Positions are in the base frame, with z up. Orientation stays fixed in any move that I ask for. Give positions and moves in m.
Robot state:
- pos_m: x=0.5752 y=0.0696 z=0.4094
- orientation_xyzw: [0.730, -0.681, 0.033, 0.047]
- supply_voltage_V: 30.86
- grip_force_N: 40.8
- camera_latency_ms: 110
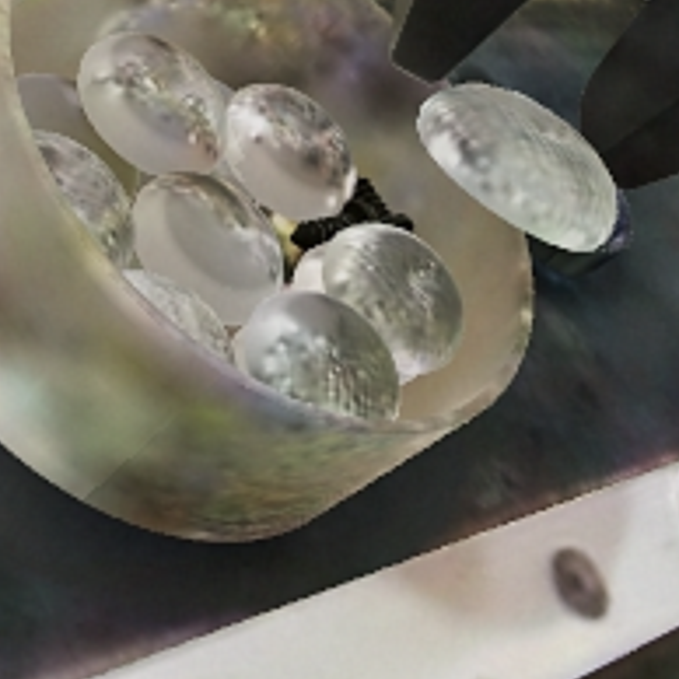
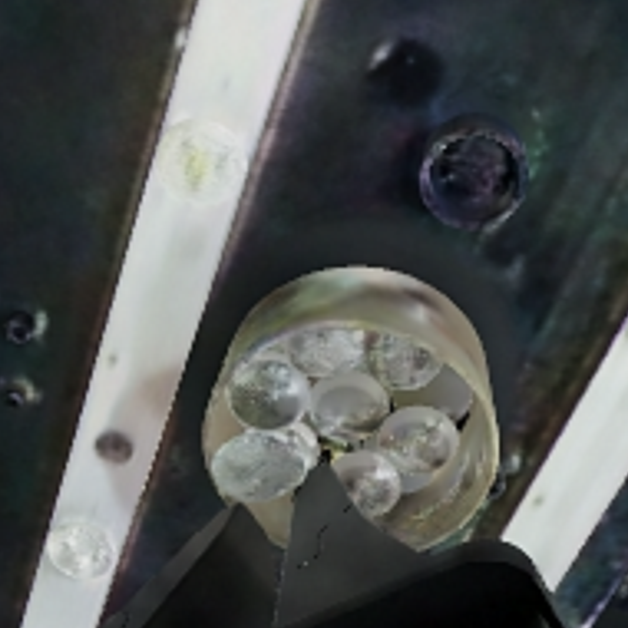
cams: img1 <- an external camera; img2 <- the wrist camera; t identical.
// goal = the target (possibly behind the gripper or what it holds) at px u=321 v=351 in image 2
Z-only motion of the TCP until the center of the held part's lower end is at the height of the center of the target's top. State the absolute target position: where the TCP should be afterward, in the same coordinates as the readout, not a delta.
x=0.5752 y=0.0696 z=0.3814
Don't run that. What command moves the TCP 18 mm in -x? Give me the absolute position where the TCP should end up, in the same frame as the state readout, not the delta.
x=0.5572 y=0.0696 z=0.4094
